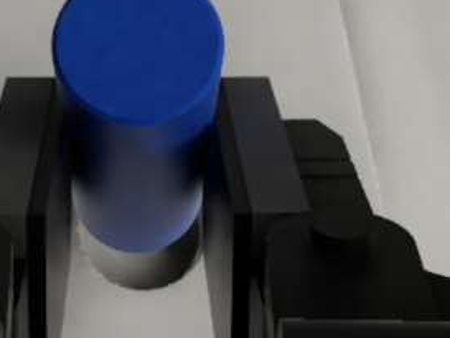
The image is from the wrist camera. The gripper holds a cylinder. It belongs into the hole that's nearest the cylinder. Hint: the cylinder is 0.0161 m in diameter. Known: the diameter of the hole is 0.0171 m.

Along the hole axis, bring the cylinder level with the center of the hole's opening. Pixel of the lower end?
x=128, y=204
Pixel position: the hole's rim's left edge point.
x=76, y=220
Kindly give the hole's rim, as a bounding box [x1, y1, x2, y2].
[77, 156, 208, 289]
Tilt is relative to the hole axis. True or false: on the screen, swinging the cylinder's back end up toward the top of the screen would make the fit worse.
True
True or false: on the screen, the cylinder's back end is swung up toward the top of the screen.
True
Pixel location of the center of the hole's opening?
x=143, y=221
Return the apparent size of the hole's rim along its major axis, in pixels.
133 px
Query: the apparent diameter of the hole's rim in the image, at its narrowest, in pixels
130 px
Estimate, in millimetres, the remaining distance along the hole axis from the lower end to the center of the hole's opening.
Can't tell exactly when looking along the axis: probably 6 to 26 mm. A look from the side would settle it.
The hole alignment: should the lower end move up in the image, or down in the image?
Down
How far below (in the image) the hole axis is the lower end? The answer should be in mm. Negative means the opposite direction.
-2.2
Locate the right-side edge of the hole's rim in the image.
x=208, y=223
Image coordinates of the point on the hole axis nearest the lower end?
x=153, y=207
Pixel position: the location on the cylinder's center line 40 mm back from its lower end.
x=137, y=76
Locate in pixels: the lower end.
x=137, y=189
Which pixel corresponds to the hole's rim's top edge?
x=144, y=156
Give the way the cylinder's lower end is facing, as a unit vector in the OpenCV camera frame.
[-0.04, 0.44, 0.90]
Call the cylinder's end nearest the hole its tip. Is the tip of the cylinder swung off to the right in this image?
Yes.
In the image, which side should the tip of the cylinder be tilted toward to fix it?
Left
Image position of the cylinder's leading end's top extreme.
x=138, y=127
